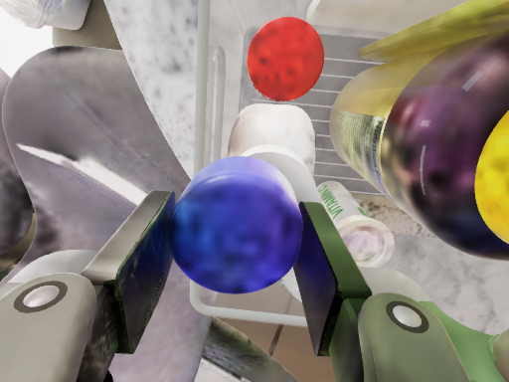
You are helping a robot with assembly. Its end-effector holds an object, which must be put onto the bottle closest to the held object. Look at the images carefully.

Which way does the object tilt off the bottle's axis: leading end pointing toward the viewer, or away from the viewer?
toward
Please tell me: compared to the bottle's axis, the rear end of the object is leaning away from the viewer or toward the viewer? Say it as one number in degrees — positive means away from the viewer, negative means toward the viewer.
5
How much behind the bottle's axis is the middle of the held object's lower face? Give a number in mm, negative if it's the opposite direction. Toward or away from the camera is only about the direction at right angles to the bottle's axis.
3
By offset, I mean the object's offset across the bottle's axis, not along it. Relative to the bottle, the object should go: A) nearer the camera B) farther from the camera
A
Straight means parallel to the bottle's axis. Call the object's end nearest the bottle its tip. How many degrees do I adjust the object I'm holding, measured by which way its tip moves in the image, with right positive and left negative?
4°
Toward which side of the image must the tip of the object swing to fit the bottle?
Right
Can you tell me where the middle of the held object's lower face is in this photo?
(239, 213)
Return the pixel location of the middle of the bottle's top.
(267, 203)
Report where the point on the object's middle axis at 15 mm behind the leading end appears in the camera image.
(236, 238)
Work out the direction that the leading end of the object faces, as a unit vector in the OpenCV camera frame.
[-0.01, -0.41, 0.91]
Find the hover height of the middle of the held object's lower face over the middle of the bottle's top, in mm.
5 mm
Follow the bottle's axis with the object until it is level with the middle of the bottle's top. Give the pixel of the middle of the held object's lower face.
(240, 207)
